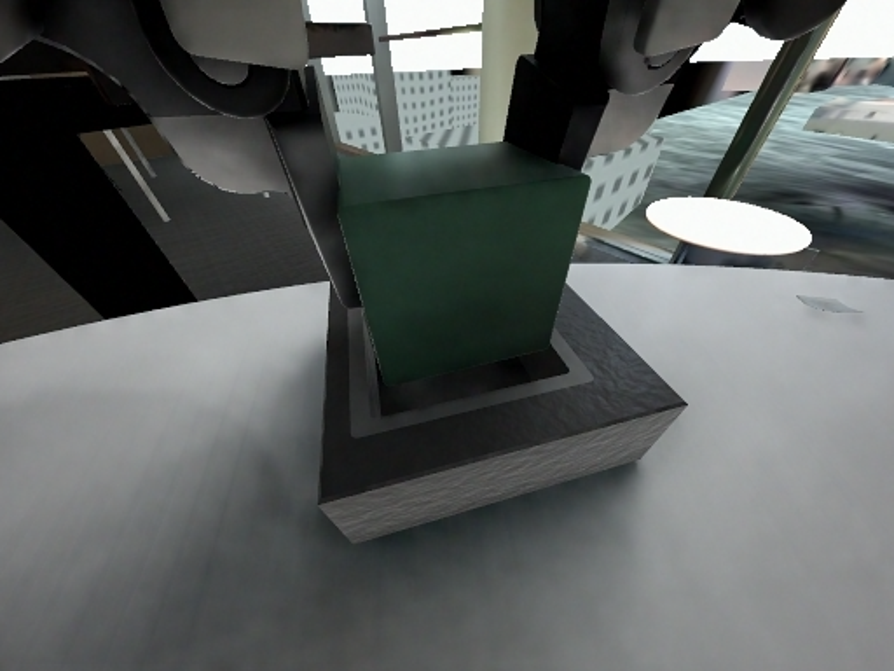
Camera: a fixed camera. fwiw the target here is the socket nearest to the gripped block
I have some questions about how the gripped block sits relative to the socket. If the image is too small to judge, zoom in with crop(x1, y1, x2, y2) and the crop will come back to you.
crop(250, 10, 720, 480)
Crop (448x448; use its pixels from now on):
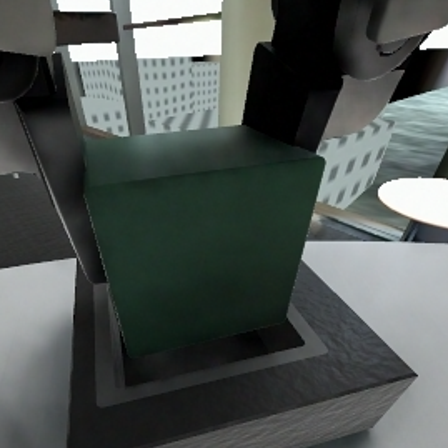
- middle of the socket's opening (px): [193, 309]
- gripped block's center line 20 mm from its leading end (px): [189, 229]
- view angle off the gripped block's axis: 50°
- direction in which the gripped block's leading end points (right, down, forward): [0.04, 0.75, 0.67]
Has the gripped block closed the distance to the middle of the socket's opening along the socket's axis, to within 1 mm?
yes
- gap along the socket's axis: 0.9 mm
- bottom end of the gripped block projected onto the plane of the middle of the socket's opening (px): [192, 302]
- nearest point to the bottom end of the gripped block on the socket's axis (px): [193, 307]
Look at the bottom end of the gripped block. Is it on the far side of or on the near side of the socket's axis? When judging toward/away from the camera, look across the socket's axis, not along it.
far side
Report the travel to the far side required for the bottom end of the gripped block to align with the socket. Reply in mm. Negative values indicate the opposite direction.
-2.9
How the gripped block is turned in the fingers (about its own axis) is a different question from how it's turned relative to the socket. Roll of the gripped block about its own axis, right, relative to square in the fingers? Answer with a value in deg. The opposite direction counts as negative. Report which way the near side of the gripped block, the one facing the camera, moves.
1
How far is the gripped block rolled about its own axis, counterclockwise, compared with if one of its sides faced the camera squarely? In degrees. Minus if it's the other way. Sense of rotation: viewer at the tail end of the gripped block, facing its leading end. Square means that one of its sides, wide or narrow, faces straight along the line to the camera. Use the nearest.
15
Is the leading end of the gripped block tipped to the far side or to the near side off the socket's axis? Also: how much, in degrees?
1° to the near side
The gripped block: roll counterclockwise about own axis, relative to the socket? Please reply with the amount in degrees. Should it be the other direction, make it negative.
2
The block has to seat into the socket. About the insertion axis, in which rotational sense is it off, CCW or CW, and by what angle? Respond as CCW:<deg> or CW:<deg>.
CCW:2
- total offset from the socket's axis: 3.0 mm
